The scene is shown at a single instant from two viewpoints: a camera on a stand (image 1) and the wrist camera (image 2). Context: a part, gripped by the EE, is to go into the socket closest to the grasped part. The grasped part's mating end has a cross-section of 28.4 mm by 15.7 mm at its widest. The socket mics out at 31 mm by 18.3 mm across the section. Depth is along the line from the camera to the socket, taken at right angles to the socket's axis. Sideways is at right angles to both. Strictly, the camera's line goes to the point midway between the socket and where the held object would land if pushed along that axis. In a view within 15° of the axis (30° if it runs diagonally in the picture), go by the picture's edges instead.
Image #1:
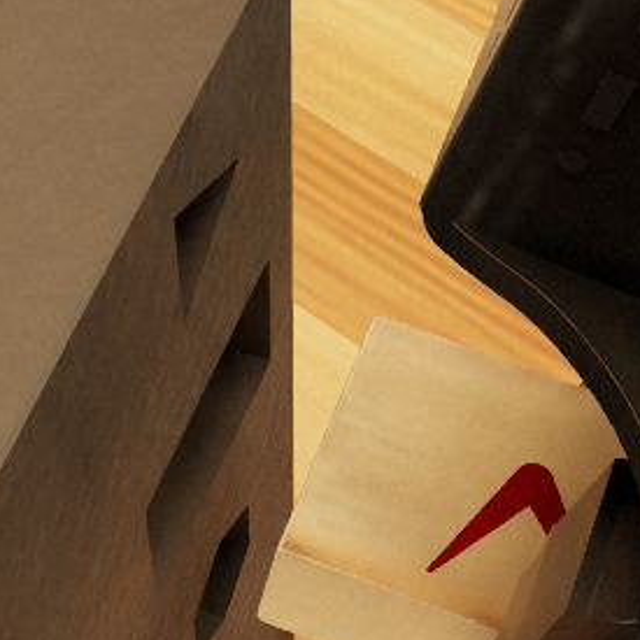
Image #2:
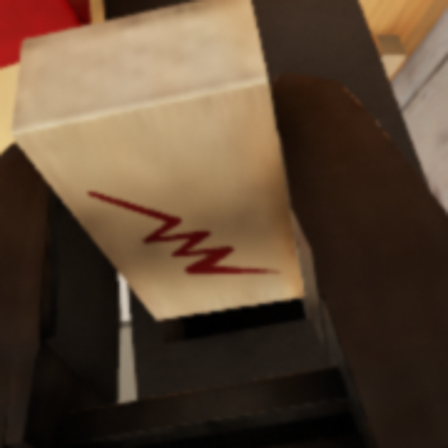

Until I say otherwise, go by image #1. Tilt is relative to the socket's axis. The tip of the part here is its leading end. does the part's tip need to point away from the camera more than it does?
yes

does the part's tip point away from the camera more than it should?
no

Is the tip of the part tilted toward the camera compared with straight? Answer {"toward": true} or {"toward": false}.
{"toward": true}

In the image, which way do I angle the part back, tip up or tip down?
Tip down
